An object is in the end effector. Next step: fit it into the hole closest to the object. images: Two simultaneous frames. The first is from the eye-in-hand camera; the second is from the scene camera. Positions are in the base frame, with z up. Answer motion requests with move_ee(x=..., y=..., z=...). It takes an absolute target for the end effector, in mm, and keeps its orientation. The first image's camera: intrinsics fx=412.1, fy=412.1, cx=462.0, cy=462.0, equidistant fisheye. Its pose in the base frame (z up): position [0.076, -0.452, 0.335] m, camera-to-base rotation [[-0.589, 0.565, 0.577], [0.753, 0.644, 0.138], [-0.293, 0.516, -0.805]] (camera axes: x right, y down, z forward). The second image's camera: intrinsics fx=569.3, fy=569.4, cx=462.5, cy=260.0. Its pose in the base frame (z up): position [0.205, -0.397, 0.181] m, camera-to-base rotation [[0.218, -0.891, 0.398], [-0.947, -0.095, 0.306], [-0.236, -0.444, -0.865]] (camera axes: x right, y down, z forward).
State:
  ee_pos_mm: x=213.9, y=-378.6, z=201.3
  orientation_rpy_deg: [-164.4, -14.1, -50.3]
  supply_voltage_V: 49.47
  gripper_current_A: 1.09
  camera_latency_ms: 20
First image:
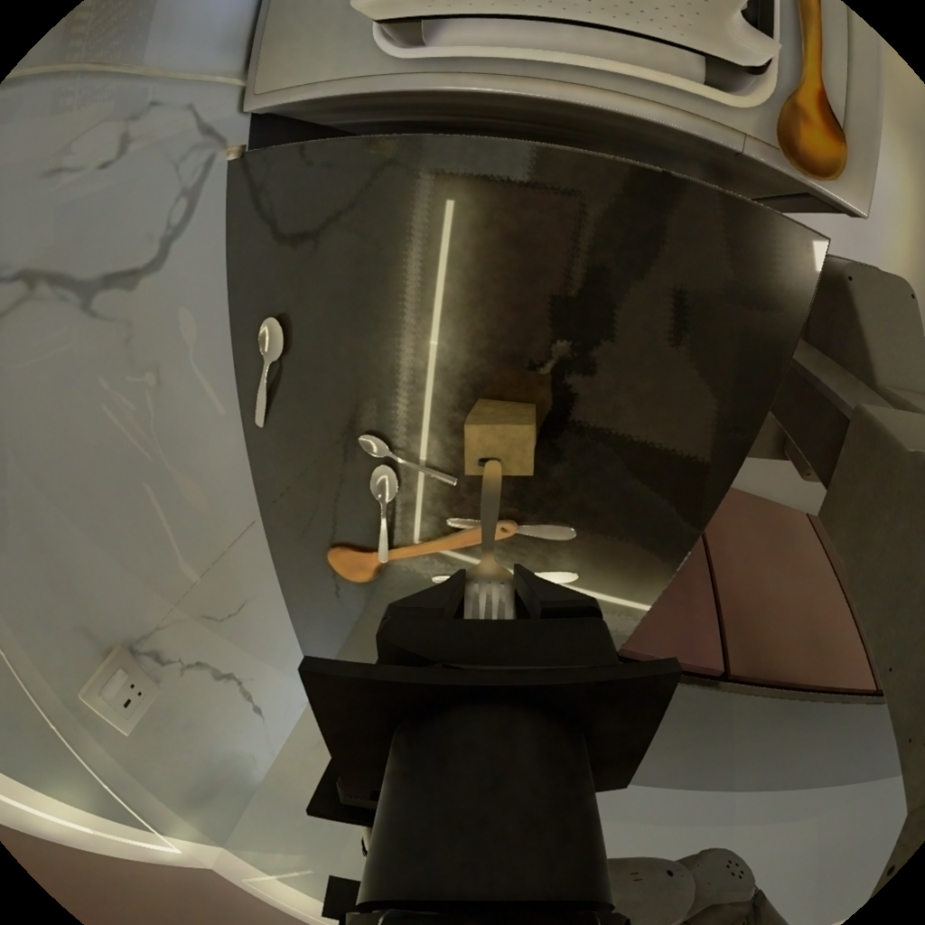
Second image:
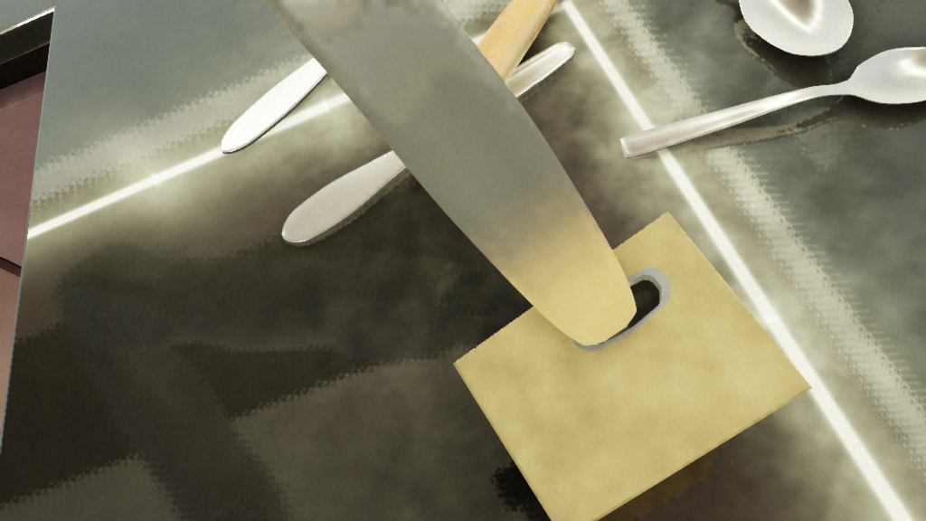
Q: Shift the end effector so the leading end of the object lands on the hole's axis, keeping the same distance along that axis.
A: move_ee(x=218.0, y=-379.0, z=202.7)

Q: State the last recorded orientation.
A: [-164.4, -14.1, -50.3]
